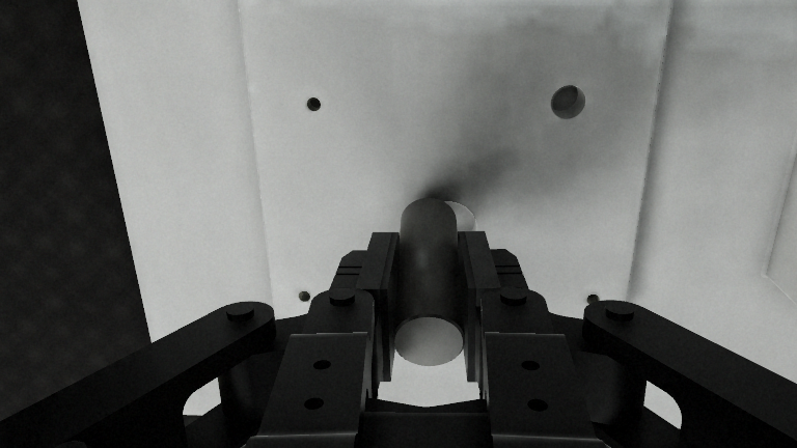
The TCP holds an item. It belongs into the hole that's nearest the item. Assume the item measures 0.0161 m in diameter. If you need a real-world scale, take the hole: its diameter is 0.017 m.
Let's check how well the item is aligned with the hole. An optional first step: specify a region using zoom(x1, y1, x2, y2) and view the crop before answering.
zoom(290, 90, 550, 350)
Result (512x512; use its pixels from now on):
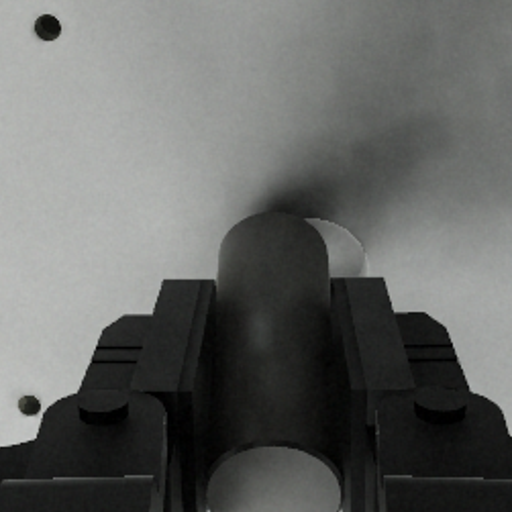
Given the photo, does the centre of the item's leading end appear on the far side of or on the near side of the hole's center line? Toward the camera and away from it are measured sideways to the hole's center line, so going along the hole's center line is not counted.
near side
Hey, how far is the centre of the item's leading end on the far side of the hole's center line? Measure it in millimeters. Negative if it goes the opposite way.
-4.2
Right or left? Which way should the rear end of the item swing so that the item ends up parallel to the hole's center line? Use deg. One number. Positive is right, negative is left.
-0.8
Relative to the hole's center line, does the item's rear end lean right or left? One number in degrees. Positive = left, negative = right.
-0.8
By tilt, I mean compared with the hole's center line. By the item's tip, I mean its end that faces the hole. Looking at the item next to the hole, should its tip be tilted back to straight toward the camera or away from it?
Its tip should be tilted back away from the camera.
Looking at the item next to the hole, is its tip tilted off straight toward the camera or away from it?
Its tip is tilted off toward the camera.
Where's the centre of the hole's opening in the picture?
(311,272)
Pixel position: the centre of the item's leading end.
(273,256)
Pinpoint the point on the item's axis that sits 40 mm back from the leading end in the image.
(273,440)
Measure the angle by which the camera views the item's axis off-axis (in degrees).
33.3 deg
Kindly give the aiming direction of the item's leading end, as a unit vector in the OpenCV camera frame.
[0.04, -0.55, 0.83]
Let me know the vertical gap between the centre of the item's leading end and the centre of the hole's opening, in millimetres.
3.8 mm
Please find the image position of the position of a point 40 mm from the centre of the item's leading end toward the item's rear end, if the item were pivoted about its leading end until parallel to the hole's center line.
(267,392)
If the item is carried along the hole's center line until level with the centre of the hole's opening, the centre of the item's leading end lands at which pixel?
(273,246)
